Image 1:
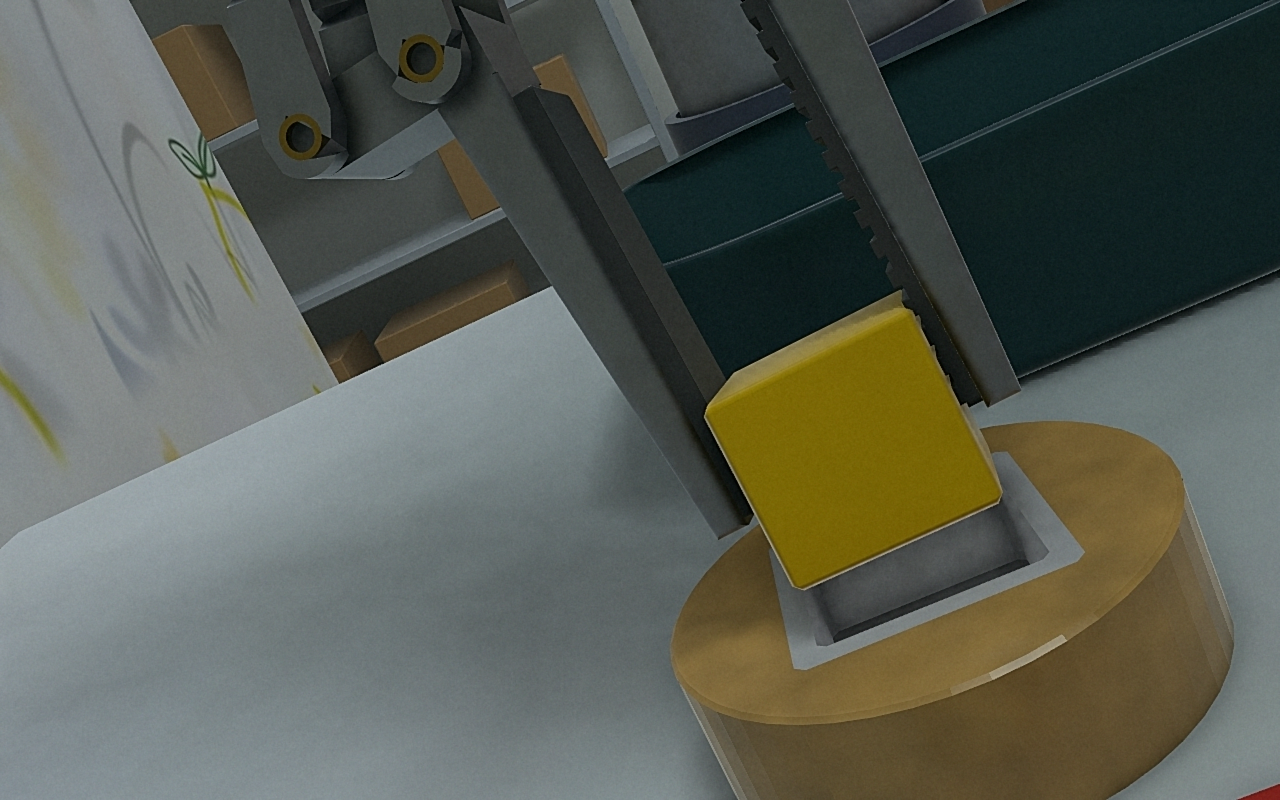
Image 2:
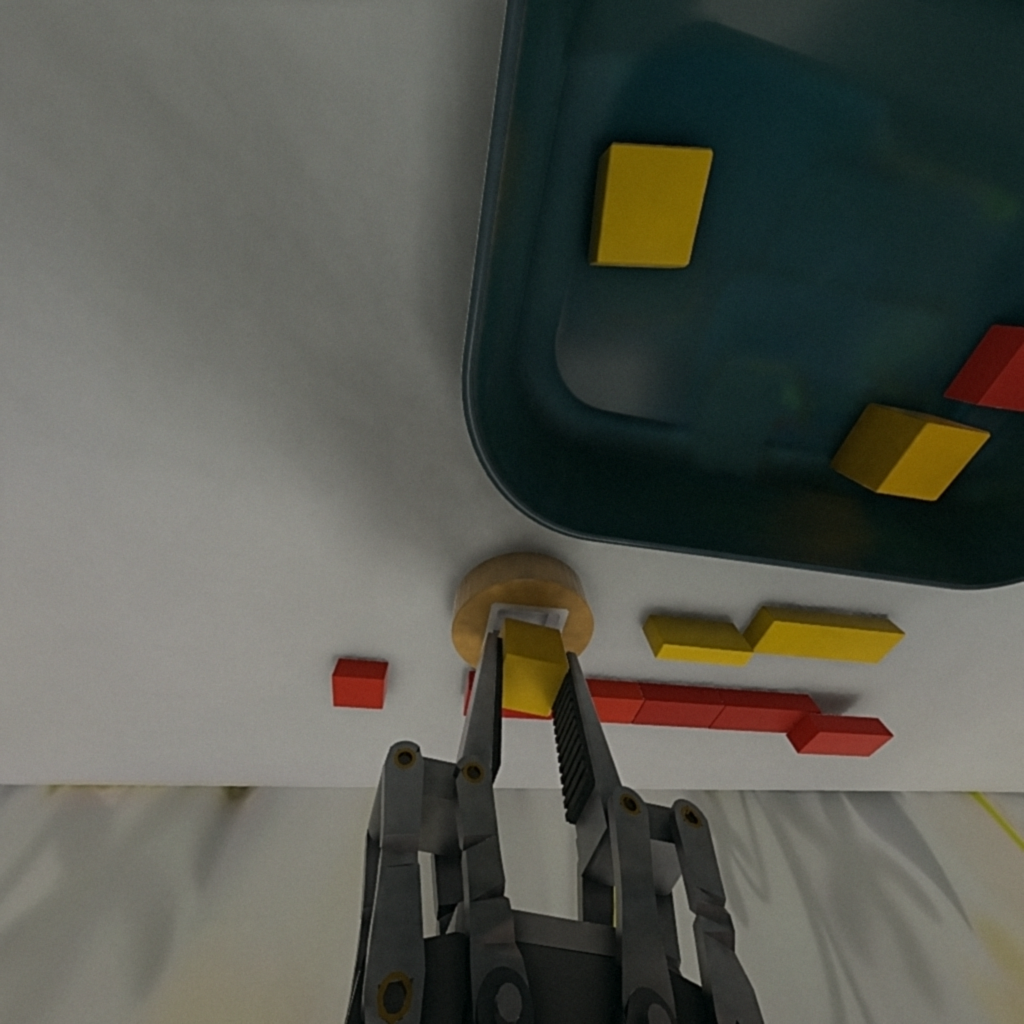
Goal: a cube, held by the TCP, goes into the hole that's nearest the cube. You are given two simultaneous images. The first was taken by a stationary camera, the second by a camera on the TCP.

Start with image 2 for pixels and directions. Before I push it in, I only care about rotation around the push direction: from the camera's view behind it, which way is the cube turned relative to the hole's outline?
Clockwise

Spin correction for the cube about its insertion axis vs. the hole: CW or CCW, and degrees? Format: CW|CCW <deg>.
CCW 6

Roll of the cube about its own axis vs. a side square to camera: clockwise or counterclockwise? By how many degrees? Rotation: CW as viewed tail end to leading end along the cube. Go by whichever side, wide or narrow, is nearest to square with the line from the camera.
Clockwise, 21°

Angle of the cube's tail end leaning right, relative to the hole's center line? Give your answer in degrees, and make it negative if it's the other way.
0

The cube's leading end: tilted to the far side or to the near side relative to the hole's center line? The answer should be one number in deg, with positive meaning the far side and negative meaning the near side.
12

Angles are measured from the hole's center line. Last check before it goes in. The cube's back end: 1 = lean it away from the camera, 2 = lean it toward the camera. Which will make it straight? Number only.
1
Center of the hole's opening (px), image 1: (909, 551)
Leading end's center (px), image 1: (899, 519)
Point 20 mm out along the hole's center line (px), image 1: (855, 426)
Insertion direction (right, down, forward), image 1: [0.42, 0.87, 0.27]
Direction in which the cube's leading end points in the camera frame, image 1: [0.46, 0.88, 0.06]
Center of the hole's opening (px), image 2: (523, 634)
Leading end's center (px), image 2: (524, 646)
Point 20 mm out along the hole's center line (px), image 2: (526, 668)
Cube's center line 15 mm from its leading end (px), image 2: (526, 667)
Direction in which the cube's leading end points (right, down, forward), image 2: [-0.03, -0.33, 0.94]
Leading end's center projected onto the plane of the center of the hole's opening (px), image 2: (523, 637)
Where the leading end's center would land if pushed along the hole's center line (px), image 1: (915, 556)

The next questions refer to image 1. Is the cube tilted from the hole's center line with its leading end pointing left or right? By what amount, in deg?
Right, 4°

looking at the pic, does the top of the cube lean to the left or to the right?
left
